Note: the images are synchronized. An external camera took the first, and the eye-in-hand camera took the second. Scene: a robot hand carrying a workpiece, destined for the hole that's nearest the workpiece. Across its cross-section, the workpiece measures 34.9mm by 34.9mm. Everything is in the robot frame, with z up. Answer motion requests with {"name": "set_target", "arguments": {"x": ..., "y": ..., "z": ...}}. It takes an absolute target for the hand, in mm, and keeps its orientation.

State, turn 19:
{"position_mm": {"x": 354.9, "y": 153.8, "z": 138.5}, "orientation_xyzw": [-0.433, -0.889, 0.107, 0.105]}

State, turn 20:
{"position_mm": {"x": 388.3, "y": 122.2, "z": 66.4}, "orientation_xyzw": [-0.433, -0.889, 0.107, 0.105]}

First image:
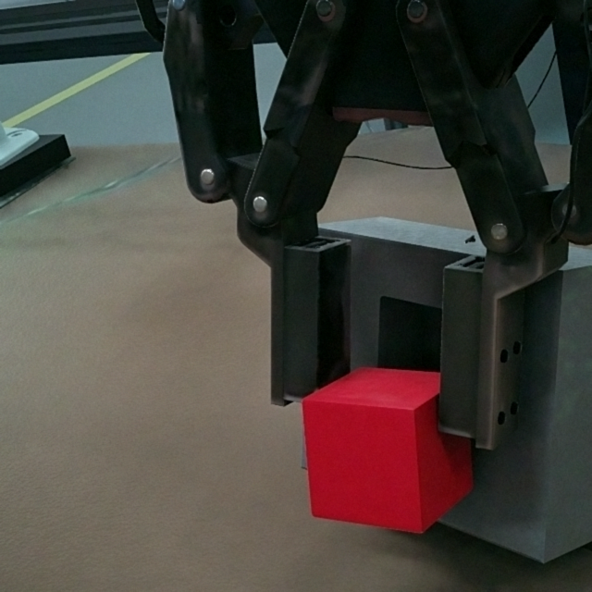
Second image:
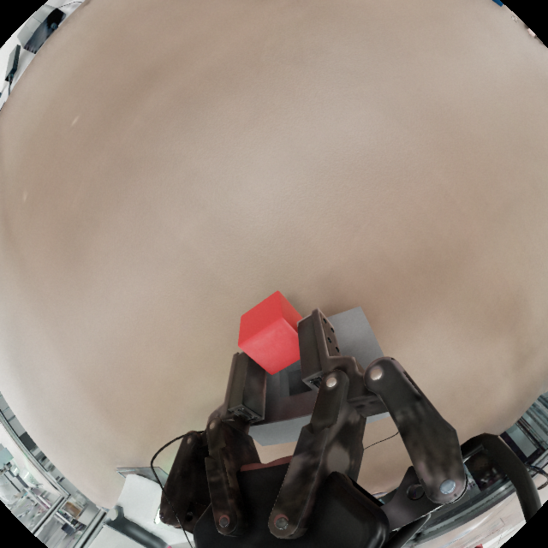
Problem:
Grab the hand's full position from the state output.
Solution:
{"x": 388.3, "y": 122.2, "z": 66.4}
